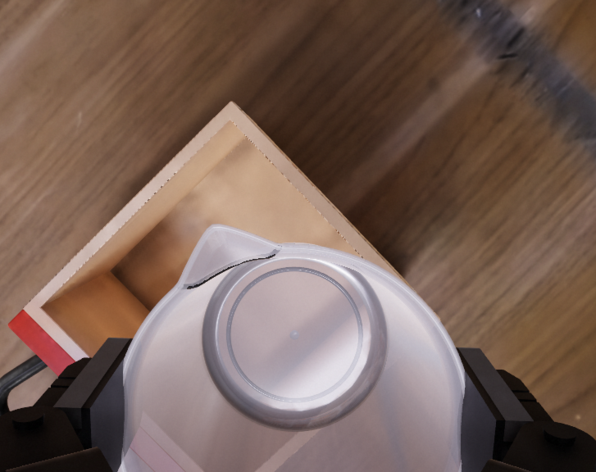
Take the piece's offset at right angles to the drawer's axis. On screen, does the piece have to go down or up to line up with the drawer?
Up
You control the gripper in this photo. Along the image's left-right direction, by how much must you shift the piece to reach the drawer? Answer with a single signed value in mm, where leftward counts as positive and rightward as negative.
+24.8 mm
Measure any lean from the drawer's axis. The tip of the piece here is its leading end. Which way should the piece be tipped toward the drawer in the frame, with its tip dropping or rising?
rising
